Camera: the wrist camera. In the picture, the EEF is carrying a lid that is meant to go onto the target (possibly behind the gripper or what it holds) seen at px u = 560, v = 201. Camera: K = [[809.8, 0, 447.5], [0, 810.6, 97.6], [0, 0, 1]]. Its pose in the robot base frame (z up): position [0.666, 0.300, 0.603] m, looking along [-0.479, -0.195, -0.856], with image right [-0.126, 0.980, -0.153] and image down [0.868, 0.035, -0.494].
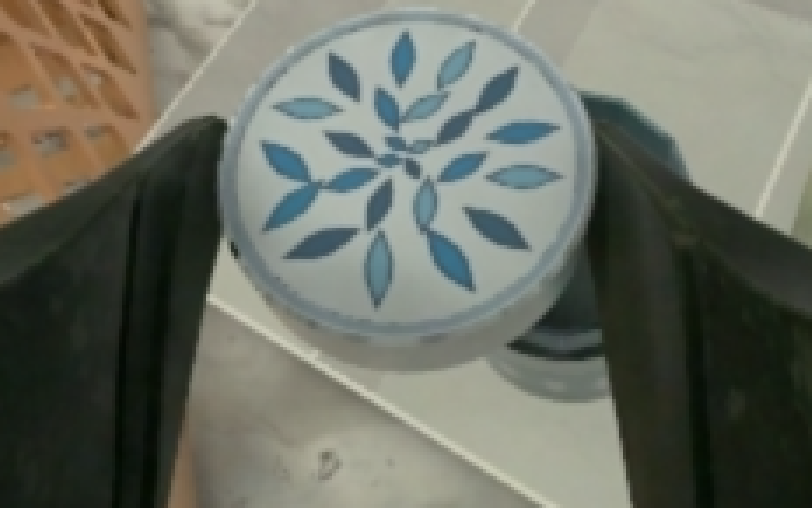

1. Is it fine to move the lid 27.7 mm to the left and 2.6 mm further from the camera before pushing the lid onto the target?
Not yet. That move goes the wrong way. Tilt the lid's rear end 6 deg to the left, pivoting on its bottom. Move the lid 27.7 mm to the right and 2.6 mm further from the camera. Then guide it straight on.

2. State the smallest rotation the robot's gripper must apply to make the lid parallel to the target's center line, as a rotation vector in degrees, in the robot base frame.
[5, 4, 0]

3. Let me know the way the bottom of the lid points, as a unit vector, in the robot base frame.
[0.07, -0.09, -0.99]

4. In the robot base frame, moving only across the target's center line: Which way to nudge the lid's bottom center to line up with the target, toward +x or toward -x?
-x

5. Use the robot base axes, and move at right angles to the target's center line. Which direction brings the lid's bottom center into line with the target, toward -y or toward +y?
+y

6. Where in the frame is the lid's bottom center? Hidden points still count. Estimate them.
(413, 195)

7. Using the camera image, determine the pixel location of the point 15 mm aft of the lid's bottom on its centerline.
(405, 155)

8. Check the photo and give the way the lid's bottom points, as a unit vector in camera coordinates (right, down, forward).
[0.05, 0.54, 0.84]

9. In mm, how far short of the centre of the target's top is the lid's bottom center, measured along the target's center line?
27.7 mm

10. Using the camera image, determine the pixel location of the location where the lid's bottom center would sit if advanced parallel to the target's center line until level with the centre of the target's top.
(438, 246)

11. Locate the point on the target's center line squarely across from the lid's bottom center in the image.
(555, 143)

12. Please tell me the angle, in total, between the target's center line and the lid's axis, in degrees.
6 deg
